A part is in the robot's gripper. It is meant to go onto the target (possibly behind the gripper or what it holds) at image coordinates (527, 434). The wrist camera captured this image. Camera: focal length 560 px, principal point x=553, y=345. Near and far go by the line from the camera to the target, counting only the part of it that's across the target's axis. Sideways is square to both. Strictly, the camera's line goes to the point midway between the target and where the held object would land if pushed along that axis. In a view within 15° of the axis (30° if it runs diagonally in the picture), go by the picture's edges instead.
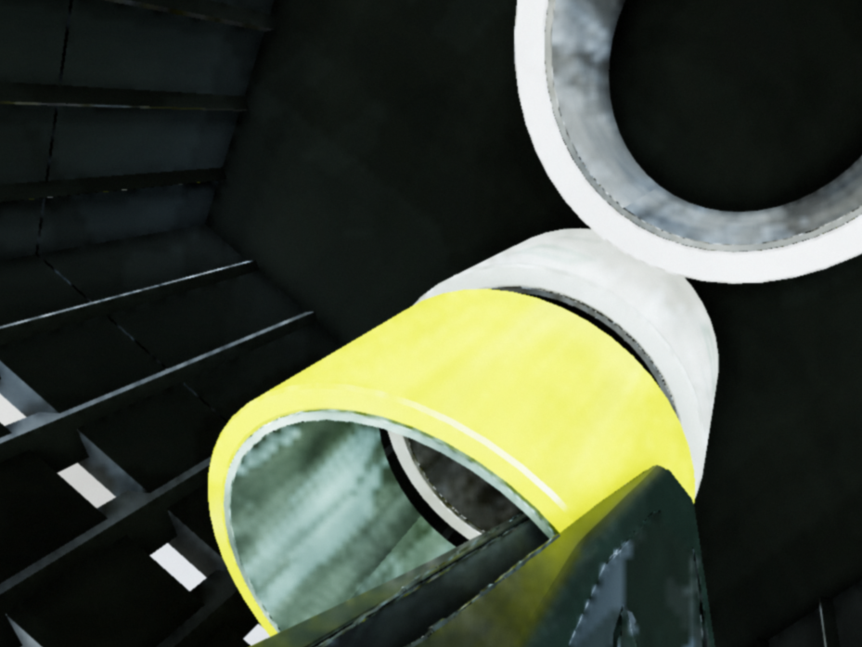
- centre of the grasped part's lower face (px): x=510, y=462
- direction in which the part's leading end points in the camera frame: [0.36, -0.40, 0.85]
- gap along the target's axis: 13 mm
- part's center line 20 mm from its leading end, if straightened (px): x=473, y=512
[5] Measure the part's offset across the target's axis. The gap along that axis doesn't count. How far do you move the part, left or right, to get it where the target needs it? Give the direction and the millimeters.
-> 1 mm left
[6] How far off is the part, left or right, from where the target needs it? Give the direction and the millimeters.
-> 1 mm right
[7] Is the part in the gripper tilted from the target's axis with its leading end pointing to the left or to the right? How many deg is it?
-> 0°
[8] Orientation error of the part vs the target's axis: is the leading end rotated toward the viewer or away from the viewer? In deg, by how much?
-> toward, 4°
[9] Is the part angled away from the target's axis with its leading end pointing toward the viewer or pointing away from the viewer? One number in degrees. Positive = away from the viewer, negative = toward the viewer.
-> -4
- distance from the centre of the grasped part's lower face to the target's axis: 1 mm
